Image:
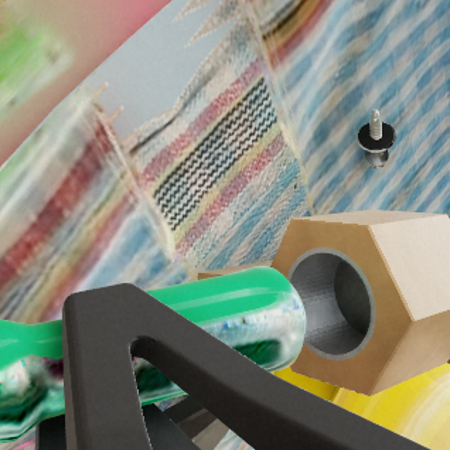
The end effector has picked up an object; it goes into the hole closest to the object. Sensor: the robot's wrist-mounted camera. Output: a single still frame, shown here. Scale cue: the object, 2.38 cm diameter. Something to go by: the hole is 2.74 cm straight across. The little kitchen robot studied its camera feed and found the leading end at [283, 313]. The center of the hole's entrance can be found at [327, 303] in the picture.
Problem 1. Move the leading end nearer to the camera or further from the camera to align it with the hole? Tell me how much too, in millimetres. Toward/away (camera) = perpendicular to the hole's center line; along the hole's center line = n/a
7.6 mm further

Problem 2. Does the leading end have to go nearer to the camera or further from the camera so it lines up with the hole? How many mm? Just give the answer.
7.6 mm further

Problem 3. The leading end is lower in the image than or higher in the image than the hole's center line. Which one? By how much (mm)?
0.3 mm higher

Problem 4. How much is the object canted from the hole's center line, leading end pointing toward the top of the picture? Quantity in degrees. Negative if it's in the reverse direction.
-1

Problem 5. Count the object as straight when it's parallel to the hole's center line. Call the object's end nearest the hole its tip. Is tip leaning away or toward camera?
toward

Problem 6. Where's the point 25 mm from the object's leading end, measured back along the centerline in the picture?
[198, 332]

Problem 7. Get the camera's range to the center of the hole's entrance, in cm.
18.2 cm

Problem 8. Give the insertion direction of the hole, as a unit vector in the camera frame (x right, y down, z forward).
[0.76, -0.04, 0.65]

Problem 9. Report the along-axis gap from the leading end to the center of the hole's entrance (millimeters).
25.8

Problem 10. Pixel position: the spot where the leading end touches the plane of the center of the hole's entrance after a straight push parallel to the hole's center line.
[349, 296]

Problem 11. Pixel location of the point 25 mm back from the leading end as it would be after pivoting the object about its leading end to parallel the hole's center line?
[204, 333]

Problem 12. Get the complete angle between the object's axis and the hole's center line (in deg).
5
